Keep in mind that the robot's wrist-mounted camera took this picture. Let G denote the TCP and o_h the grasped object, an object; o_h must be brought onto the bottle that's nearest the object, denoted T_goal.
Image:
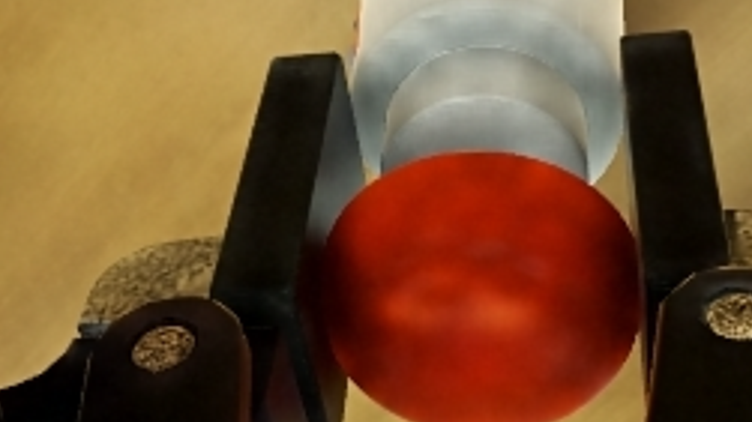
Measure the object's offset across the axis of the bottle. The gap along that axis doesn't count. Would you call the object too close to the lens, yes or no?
Yes
